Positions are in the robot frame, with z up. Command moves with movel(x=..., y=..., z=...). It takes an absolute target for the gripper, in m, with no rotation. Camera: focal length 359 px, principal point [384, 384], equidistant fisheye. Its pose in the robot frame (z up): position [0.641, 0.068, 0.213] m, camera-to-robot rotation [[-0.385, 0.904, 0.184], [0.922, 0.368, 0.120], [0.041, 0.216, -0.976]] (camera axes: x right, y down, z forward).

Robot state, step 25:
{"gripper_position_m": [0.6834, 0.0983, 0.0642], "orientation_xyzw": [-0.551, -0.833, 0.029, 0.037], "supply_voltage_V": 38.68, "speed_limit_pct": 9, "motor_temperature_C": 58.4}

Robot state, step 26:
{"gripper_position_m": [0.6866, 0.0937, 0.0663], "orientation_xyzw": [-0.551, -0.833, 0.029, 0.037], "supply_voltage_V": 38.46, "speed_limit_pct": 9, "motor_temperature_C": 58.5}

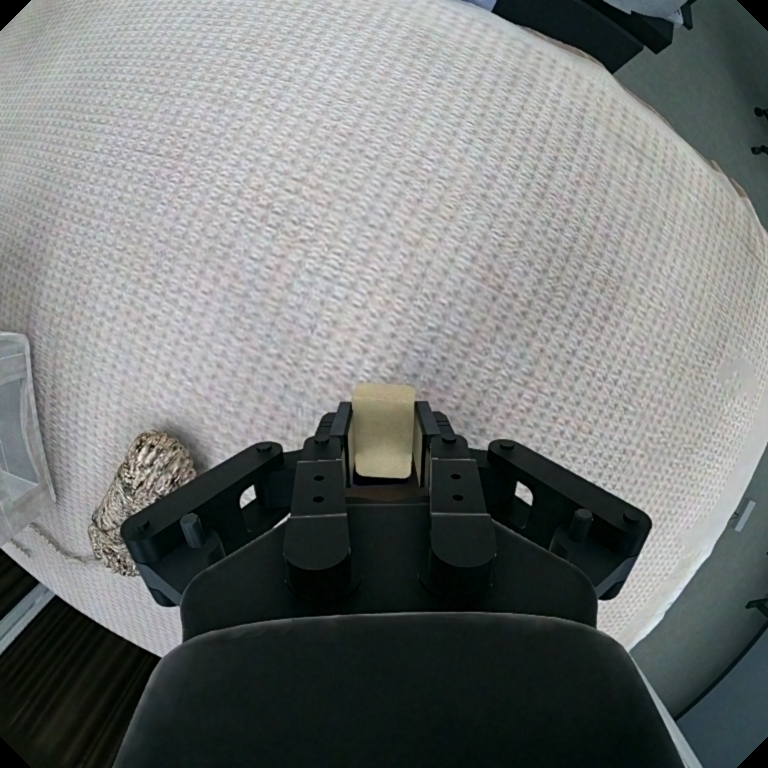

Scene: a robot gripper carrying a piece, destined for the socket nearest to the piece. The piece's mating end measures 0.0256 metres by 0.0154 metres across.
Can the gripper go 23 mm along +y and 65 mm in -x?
movel(x=0.6216, y=0.1167, z=0.0663)
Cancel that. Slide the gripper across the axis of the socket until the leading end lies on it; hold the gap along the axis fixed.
movel(x=0.6873, y=0.0921, z=0.0663)
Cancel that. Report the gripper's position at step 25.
[0.6834, 0.0983, 0.0642]
